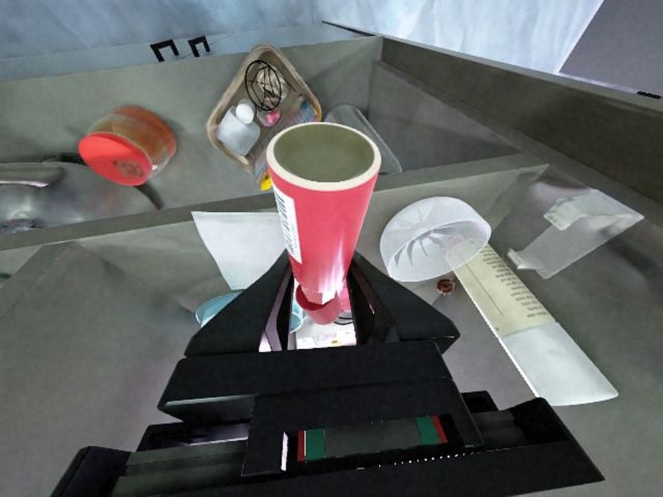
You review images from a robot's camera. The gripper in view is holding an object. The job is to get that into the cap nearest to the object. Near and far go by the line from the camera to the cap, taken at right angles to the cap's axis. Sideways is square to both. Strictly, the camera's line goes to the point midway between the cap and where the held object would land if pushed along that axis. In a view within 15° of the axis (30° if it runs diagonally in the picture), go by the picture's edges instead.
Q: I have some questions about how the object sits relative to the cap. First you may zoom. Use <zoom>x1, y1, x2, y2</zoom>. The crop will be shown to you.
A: <zoom>220, 200, 360, 340</zoom>
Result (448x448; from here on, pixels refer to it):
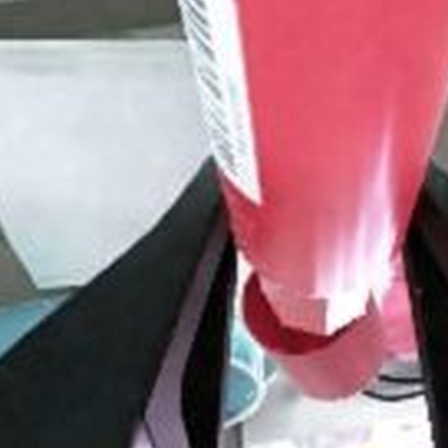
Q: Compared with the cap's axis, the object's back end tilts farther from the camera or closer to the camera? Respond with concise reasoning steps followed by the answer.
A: Leading end at x=317, y=279
50 mm back along its center line: x=321, y=179
If it were straight, that would be at x=251, y=155
The difference has a component of 47.2 px closer to the camera
At about 3.93 px/mm, that's 47.2 / 3.93 = 12.0 mm
Its back end leans asin(12.0 / 50) = 14° that way, so its leading end points farther from the camera
So: closer
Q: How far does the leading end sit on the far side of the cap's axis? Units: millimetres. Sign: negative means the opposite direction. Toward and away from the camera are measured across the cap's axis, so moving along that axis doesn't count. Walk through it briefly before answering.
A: Leading end at x=317, y=279, cap at x=302, y=291
Gap along the axis ≈ 5.4 mm
Pushed straight in, it lands at x=323, y=289
Its miss has a component of 9.4 px closer to the camera
Scale that way ≈ 3.33 px/mm
Offset = 9.4 / 3.33 = 2.8 mm
So: -2.8
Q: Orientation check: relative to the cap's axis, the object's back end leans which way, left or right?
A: right
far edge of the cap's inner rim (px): x=278, y=247
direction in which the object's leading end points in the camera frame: [-0.06, 0.54, 0.84]
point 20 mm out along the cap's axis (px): x=279, y=251
